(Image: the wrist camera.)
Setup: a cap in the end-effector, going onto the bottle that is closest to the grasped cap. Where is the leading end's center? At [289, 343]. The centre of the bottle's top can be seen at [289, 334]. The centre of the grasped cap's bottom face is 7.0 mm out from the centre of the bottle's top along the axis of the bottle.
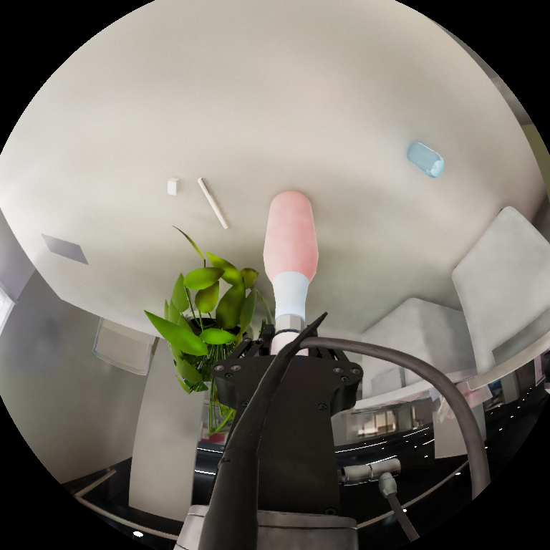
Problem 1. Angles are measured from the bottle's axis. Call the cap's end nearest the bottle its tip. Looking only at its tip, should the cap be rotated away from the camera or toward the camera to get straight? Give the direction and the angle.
Toward the camera, 15°

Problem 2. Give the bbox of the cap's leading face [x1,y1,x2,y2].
[272, 331, 308, 353]

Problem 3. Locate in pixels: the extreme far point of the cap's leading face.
[289, 353]

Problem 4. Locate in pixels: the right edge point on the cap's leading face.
[308, 343]

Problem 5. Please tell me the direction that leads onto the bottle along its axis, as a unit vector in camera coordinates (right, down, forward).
[0.06, -0.76, 0.65]

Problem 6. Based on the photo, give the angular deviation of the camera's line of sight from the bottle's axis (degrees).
66 degrees

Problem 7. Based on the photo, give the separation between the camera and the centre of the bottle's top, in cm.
17.6 cm

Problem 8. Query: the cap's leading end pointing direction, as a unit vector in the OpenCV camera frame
[0.08, -0.56, 0.82]

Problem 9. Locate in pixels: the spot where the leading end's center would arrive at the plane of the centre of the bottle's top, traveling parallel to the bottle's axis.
[290, 335]
